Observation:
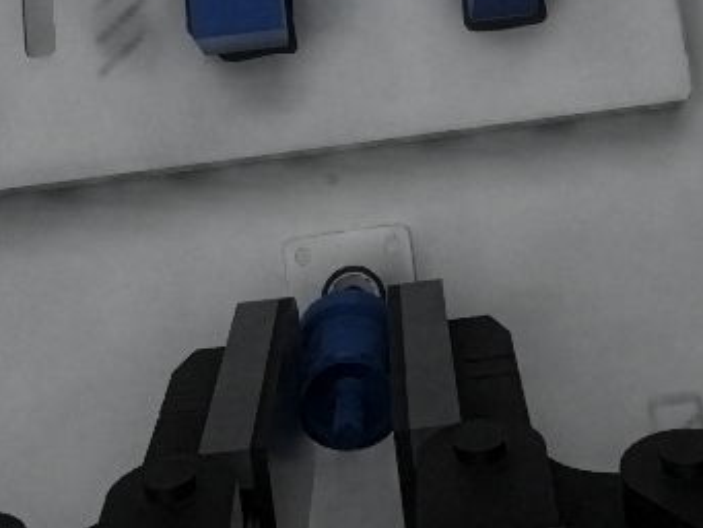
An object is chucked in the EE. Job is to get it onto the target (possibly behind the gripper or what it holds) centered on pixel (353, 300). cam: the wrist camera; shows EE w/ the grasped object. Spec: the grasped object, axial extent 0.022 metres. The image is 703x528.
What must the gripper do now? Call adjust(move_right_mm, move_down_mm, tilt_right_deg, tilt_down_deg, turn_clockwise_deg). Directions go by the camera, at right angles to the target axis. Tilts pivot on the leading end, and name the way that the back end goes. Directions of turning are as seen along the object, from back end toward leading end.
adjust(0.4, -4.4, 0, -26, 0)

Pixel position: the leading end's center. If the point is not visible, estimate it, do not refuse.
[349, 338]

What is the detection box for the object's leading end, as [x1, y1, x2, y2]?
[295, 287, 404, 388]

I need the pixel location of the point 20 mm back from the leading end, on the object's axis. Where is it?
[348, 430]

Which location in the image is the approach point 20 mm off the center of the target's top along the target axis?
[354, 305]

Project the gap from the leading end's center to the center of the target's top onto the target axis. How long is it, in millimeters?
Hard to tell when looking along the axis: roughly 0 to 21 mm. A look from the side would help.

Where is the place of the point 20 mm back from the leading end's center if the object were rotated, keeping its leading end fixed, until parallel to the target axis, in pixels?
[350, 347]

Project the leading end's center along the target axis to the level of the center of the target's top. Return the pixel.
[349, 336]

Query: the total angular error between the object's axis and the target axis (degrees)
26°
